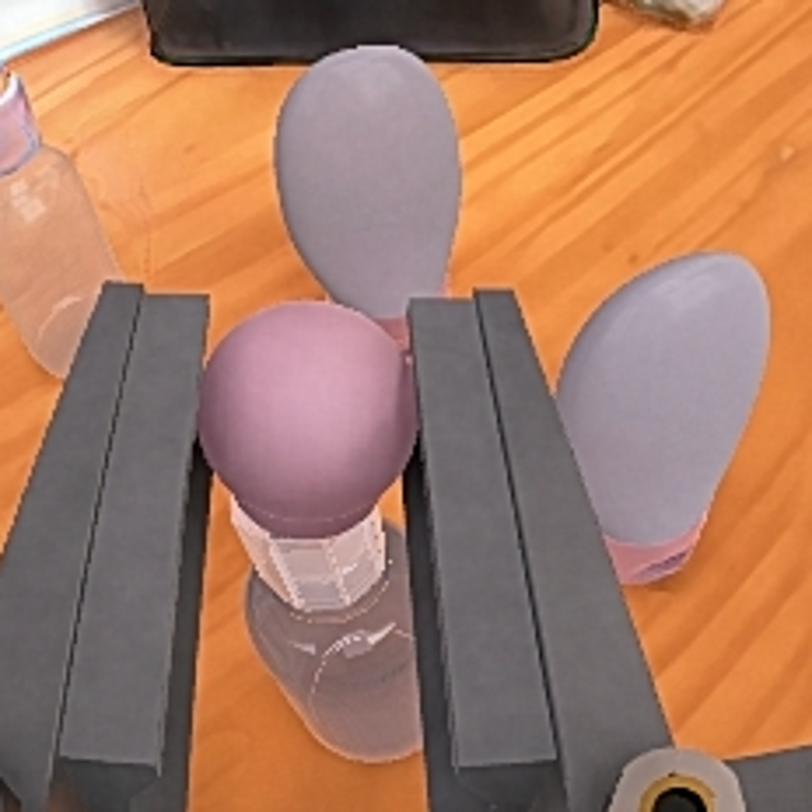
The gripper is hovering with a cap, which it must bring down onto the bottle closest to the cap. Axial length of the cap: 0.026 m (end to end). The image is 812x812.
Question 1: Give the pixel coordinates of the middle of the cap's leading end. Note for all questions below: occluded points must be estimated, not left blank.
x=306, y=474

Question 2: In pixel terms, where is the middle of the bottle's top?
x=297, y=485

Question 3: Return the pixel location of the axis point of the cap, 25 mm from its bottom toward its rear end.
x=308, y=342

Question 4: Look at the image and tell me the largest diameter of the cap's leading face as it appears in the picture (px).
156 px

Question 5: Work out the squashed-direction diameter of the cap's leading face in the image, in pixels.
127 px

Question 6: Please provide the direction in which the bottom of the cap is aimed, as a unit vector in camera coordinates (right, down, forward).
[-0.06, 0.78, 0.62]

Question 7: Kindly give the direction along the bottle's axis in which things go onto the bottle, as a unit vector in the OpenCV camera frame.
[0.11, 0.73, 0.67]

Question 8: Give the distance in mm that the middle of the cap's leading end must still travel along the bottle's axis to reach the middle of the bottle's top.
2.7 mm

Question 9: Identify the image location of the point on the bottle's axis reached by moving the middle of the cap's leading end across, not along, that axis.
x=293, y=475

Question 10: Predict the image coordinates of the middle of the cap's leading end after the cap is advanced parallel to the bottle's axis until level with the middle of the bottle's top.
x=310, y=484

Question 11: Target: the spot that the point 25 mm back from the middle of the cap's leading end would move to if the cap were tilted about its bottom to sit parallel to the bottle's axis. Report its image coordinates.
x=266, y=354
